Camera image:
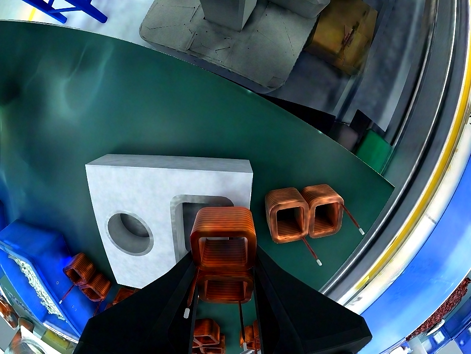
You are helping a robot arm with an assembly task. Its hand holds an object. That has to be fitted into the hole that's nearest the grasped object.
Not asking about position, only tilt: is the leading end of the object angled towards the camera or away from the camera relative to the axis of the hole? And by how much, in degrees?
0 degrees
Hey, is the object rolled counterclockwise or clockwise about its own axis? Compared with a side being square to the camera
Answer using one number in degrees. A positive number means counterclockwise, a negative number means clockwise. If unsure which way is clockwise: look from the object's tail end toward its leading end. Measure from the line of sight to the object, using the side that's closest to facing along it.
3
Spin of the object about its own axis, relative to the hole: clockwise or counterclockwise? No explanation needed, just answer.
Counterclockwise
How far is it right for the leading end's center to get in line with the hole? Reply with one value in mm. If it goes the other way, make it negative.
-14
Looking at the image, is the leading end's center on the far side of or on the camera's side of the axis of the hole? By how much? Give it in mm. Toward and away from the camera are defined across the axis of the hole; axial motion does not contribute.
4 mm to the camera's side
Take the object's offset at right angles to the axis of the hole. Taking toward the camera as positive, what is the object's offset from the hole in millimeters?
4 mm
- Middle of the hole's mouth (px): (202,242)
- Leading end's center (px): (225,246)
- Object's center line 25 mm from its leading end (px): (224,277)
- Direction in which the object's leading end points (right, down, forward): [-0.02, -0.33, 0.94]
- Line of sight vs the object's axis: 39 degrees
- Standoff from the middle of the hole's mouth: 6 mm
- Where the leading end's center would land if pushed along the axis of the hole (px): (225,240)
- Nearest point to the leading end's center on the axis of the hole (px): (201,248)
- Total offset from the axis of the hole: 14 mm
